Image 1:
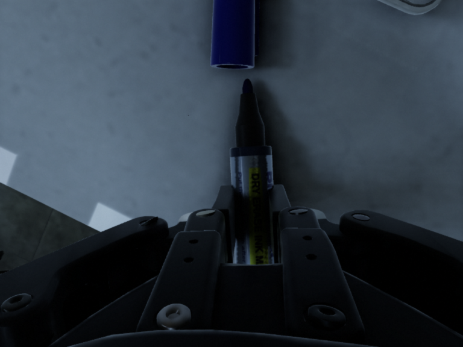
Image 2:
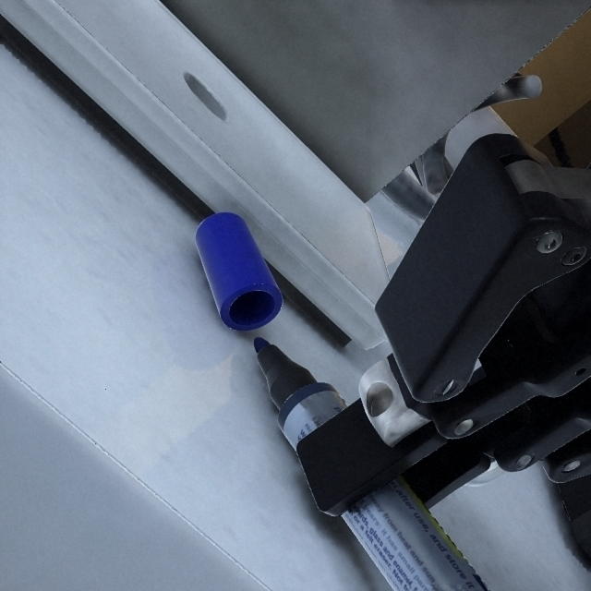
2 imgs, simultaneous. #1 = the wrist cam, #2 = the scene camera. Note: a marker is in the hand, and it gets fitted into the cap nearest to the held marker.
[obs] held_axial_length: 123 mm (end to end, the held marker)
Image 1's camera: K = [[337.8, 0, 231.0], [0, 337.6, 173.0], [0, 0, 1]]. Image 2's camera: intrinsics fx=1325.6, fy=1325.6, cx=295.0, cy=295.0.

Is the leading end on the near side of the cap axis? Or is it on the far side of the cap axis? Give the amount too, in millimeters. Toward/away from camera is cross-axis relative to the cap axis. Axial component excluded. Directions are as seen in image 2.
8.0 mm to the far side
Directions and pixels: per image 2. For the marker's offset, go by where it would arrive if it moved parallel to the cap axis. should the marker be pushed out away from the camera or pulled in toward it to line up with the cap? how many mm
pulled in toward the camera, 8.0 mm
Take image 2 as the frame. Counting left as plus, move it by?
-2.3 mm
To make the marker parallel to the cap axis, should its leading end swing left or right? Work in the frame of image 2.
Right
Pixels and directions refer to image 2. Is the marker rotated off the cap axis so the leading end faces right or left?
Left
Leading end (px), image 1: [247, 78]
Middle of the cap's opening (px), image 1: [232, 66]
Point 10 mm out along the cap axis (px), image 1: [231, 90]
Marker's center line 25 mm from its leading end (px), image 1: [249, 135]
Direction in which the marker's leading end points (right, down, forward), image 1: [-0.05, -1.00, -0.02]
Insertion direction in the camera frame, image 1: [0.03, -0.98, -0.19]
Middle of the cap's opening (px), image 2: [252, 308]
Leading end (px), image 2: [256, 338]
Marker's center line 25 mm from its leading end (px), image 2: [297, 394]
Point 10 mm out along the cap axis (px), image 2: [262, 332]
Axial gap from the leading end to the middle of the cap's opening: 4.2 mm
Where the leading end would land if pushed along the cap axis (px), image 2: [251, 328]
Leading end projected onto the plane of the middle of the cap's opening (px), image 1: [247, 68]
